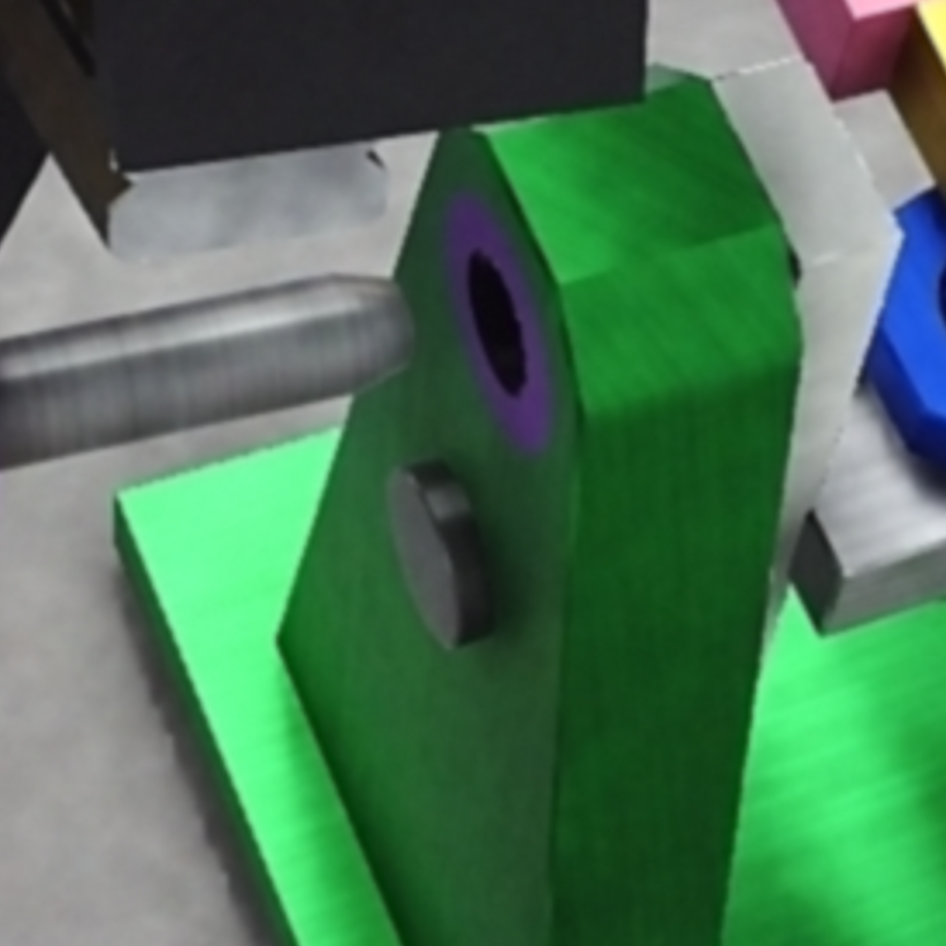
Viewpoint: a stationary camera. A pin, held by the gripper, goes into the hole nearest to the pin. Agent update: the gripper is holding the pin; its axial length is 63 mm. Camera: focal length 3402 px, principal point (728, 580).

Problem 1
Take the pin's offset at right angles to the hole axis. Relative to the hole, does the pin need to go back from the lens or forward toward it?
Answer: Back from the lens, 2.0 mm.

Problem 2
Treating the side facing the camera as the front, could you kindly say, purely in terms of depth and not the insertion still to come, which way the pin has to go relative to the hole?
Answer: Toward the back

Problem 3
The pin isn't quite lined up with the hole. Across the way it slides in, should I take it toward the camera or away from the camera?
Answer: away

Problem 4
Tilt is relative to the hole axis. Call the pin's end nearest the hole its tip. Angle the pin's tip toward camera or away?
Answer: toward

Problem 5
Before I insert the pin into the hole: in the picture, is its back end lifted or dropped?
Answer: Lifted

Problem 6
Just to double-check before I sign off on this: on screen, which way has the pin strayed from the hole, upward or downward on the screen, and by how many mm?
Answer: Upward, 2.0 mm
